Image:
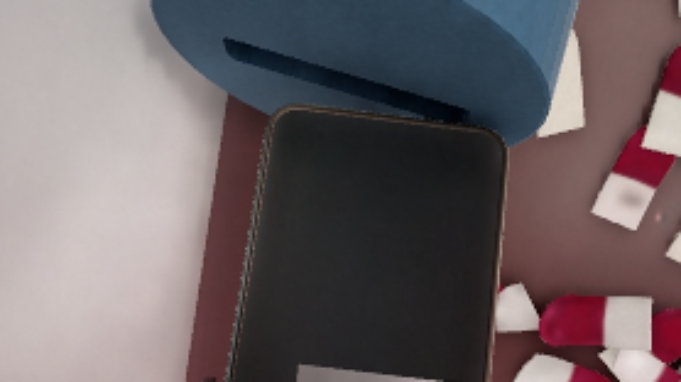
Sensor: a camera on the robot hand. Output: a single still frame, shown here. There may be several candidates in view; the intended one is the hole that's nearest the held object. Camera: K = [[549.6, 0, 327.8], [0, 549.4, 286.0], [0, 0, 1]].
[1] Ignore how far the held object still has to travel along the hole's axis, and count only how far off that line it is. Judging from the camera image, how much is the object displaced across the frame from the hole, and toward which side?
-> 16.9 mm toward the right
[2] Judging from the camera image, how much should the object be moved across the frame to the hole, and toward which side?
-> 16.9 mm toward the left
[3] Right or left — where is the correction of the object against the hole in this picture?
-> Left
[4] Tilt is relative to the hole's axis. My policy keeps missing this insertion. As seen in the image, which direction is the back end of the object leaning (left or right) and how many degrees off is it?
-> Right, 8 degrees
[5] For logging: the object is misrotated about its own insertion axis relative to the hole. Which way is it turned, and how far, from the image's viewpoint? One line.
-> counterclockwise 4 degrees
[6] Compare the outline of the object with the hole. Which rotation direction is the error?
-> Counterclockwise
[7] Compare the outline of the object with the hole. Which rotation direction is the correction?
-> Clockwise
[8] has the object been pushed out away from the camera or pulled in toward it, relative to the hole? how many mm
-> pushed out away from the camera, 3.8 mm
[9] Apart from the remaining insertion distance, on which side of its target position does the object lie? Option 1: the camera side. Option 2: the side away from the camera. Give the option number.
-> 2
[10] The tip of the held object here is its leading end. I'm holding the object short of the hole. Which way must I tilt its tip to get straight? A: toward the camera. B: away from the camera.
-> A
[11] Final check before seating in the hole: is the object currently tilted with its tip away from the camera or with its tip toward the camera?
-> It is tilted with its tip 7° away from the camera.
